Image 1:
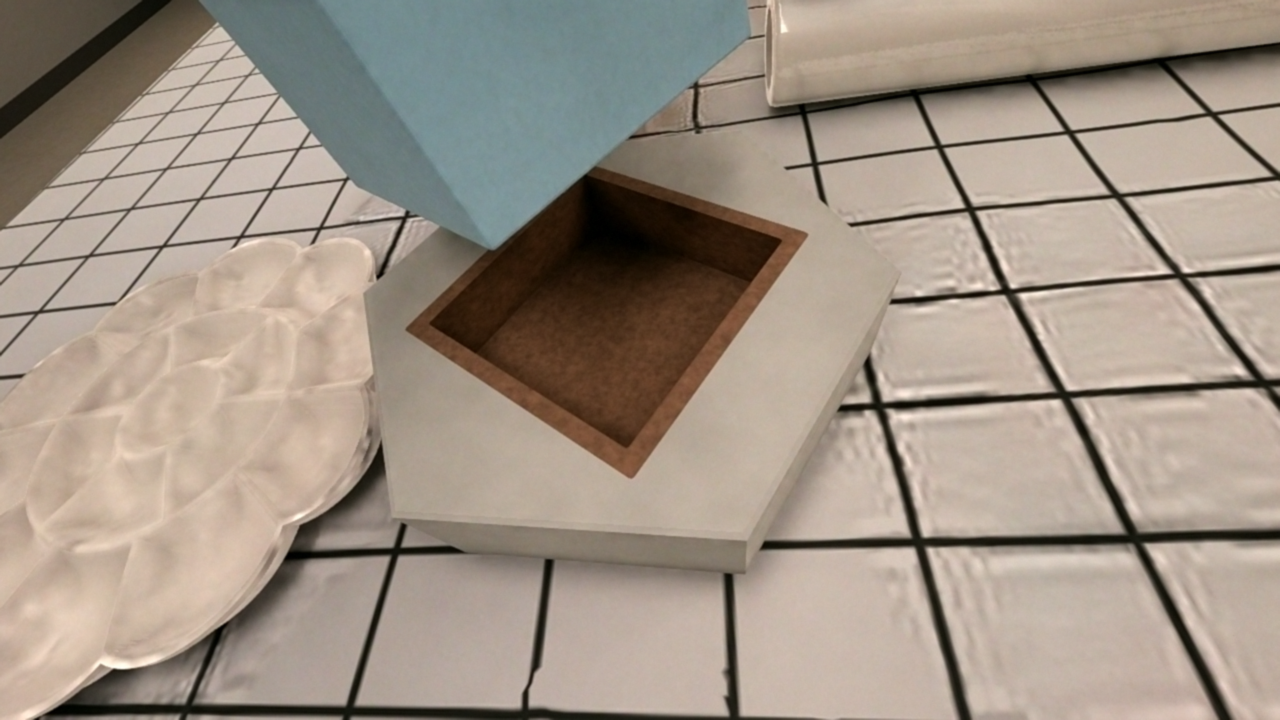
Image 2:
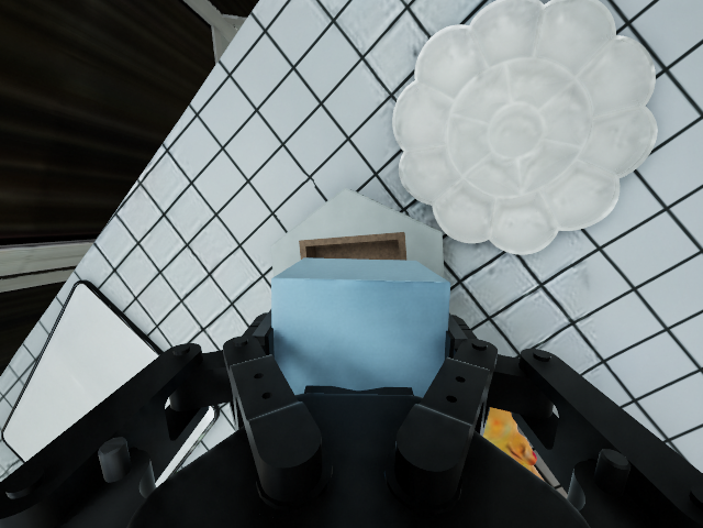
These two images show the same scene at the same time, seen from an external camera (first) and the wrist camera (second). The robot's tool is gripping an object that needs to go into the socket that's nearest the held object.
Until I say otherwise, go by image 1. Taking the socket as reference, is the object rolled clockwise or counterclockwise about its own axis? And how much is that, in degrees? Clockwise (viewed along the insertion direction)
Clockwise, 6.4°
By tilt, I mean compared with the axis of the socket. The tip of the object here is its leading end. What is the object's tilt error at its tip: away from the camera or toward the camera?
The tip is off by 9.8° toward the camera.
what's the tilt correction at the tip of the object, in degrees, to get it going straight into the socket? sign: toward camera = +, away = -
-9.8°
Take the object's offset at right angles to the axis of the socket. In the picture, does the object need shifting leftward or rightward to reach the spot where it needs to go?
It needs shifting rightward.
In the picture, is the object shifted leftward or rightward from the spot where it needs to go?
It's shifted leftward.
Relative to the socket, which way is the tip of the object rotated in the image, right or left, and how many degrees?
Right, 7.0 degrees
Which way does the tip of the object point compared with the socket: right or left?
Right
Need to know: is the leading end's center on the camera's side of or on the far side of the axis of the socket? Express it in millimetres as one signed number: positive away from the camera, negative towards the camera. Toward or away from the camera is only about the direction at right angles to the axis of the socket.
14
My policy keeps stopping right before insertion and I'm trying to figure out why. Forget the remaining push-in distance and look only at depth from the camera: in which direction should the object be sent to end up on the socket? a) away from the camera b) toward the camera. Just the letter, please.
b
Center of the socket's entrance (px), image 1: (601, 282)
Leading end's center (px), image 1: (534, 121)
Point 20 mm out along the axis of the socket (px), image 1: (583, 228)
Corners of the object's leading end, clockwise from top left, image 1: (357, 189), (555, 48), (754, 36), (494, 254)
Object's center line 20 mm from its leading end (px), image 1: (485, 24)
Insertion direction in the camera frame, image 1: [0.17, 0.54, 0.82]
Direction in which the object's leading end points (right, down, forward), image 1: [0.33, 0.62, 0.71]
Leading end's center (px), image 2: (358, 313)
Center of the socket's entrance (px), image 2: (354, 289)
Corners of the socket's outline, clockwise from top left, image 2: (305, 246), (398, 239), (405, 334), (314, 334)
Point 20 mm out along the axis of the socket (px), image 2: (347, 296)
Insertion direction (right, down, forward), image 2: [0.23, -0.15, 0.96]
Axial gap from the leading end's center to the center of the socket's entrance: 42 mm
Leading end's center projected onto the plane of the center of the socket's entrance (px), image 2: (370, 297)
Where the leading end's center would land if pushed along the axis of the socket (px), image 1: (583, 254)
